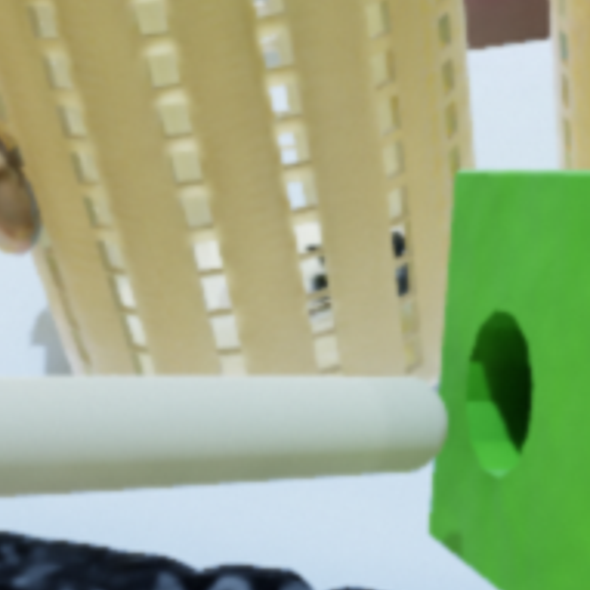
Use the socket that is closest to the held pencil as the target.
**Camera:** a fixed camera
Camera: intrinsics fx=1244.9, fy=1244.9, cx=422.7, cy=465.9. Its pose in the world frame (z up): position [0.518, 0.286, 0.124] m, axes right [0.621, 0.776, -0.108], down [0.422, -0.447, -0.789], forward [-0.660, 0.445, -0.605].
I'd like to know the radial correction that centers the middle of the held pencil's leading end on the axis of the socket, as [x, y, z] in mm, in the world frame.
[1.6, 0.5, 3.4]
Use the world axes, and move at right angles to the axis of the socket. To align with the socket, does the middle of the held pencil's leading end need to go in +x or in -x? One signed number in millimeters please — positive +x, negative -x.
1.6
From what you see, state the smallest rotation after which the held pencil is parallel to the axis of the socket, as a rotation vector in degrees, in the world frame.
[3, -5, -11]
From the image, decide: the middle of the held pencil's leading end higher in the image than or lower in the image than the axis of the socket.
lower
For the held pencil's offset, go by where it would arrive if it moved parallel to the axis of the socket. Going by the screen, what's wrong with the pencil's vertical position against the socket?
It's low
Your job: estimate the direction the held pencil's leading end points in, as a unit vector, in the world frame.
[0.15, 0.91, -0.38]
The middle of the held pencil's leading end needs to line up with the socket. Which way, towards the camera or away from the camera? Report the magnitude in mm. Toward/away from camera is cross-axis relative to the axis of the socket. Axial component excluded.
towards, 2.9 mm
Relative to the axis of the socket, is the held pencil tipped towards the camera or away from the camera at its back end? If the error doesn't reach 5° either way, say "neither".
towards
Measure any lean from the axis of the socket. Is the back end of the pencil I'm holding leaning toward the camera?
Yes.
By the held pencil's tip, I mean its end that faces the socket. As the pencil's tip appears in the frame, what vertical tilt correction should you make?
Tip tilted down
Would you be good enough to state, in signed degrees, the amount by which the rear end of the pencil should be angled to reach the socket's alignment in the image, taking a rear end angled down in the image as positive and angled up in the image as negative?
-2°
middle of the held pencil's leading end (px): (429,423)
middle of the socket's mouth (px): (497,393)
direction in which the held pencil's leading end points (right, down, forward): [0.84, -0.04, 0.54]
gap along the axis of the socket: 4.4 mm
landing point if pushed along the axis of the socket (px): (482,424)
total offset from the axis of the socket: 3.8 mm
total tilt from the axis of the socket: 13°
